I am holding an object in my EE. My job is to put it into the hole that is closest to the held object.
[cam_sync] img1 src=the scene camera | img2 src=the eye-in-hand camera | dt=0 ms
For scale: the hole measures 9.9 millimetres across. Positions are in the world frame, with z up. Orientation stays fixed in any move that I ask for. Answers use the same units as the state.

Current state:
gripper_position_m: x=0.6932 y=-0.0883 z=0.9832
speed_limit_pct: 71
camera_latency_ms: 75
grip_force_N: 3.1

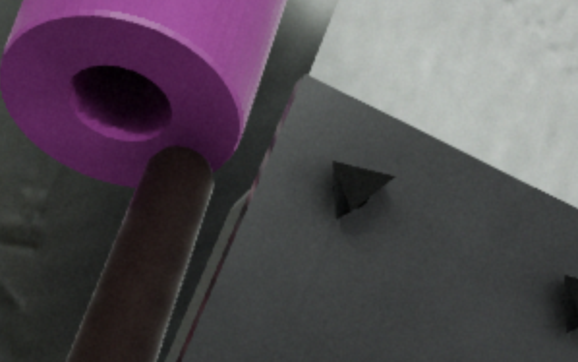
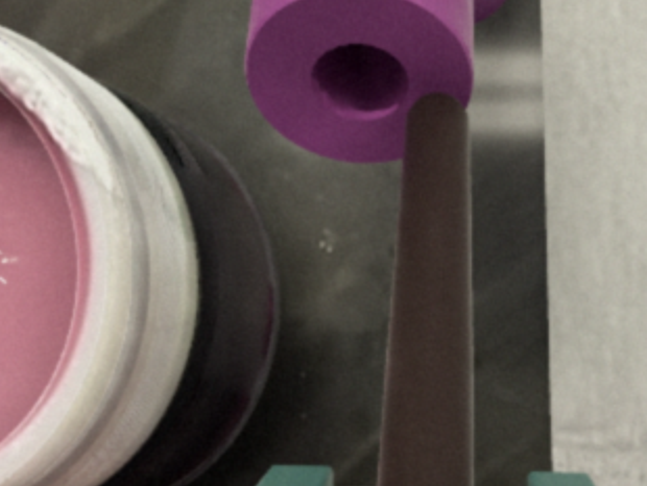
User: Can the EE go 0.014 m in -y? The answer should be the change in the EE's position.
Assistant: x=0.0000 y=-0.0140 z=0.0000
